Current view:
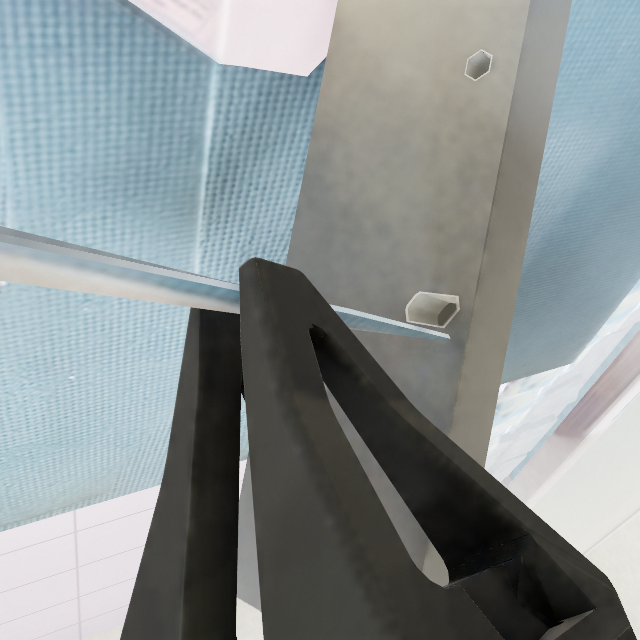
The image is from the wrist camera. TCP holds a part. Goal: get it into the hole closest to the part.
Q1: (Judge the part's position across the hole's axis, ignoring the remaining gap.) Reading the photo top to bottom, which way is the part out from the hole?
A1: Toward the bottom
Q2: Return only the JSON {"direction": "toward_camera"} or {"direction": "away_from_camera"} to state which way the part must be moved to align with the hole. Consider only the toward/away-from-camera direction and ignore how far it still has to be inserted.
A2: {"direction": "away_from_camera"}
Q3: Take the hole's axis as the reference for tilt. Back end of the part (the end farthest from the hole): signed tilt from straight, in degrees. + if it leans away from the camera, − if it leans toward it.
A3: -6°
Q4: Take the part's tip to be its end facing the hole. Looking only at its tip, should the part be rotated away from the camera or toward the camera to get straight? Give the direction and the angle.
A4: Toward the camera, 6°
